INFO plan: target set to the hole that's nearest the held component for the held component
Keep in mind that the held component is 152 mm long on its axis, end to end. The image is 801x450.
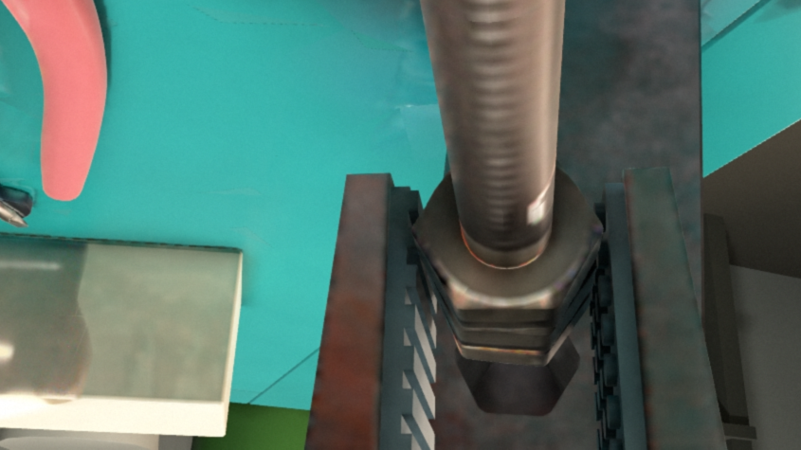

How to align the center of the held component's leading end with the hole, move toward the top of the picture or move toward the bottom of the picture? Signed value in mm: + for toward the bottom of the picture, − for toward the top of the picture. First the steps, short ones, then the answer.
Leading end at (510, 297), hole at (516, 357)
Gap along the axis ≈ 41.7 mm
Pushed straight in, it lands at (513, 378)
Its miss has a component of 20.7 px toward the bottom of the picture
Scale that way ≈ 6.09 px/mm
Offset = 20.7 / 6.09 = 3.4 mm
So: -3.4

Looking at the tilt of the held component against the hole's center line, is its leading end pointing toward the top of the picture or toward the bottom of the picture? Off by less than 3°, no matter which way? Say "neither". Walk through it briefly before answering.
Leading end at (510, 297)
50 mm back along its center line: (498, 84)
If it were straight, that would be at (502, 78)
The difference has a component of 6.3 px toward the bottom of the picture
At about 11.87 px/mm, that's 6.3 / 11.87 = 0.5 mm
Its rear end leans asin(0.5 / 50) = 1° that way, so its leading end points toward the top of the picture
So: neither
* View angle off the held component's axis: 18°
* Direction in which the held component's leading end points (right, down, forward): [0.09, 0.42, 0.90]
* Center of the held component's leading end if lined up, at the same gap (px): (514, 270)
